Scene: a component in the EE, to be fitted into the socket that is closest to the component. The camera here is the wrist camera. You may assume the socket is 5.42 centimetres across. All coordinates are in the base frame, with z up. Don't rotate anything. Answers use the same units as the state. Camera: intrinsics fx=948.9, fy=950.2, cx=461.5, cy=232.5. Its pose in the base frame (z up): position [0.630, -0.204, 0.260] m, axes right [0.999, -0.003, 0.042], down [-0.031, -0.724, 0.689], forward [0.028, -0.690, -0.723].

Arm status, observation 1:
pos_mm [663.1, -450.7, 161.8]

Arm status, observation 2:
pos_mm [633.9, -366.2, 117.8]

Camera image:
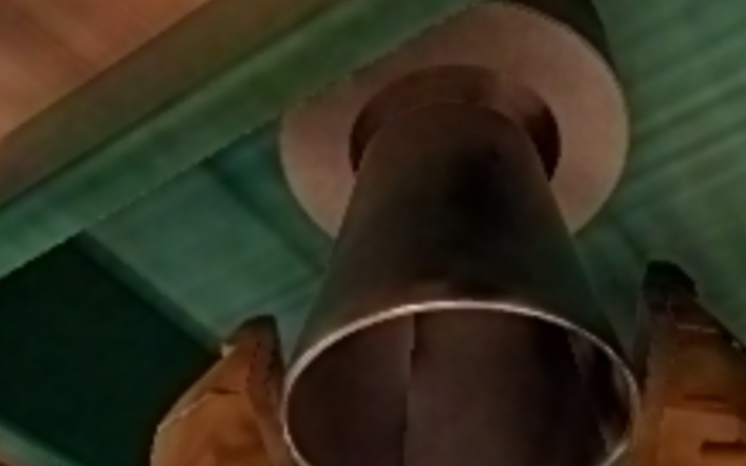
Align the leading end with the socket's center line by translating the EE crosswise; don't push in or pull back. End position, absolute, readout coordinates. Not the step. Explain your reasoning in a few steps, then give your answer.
Now at [633.9, -366.2, 117.8]
Move by [1.5, 0.4, 0.0]
x: 633.9 + 1.5 = 635.4
y: -366.2 + 0.4 = -365.8
z: 117.8 + 0.0 = 117.8
Answer: [635.4, -365.8, 117.8]

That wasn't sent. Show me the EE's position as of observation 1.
[663.1, -450.7, 161.8]

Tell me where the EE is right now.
[633.9, -366.2, 117.8]
